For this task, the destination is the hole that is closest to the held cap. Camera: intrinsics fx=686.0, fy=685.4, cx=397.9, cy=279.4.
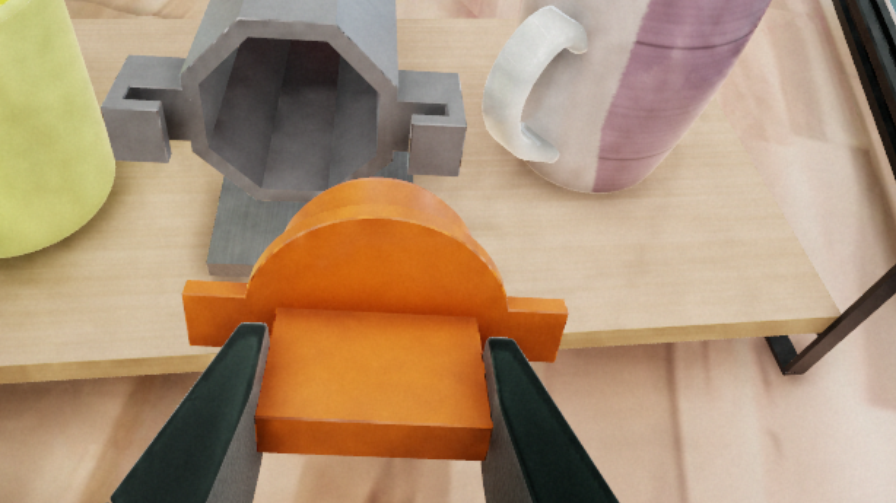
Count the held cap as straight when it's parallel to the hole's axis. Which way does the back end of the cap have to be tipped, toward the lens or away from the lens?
Away from the lens
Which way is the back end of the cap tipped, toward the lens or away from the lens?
Toward the lens
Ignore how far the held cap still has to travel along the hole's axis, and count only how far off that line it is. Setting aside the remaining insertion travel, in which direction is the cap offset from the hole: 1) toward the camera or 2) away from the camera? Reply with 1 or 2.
2
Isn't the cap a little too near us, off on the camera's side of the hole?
No
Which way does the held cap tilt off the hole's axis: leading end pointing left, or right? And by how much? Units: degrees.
Right, 2 degrees
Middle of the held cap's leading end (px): (378, 256)
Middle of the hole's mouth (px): (291, 121)
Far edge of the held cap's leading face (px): (368, 325)
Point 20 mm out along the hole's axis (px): (282, 174)
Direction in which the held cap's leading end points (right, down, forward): [-0.01, -0.61, 0.79]
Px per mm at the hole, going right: 4.4
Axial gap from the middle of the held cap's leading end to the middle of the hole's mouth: 38.6 mm
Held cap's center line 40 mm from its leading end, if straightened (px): (377, 432)
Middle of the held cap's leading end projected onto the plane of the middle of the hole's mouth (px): (378, 143)
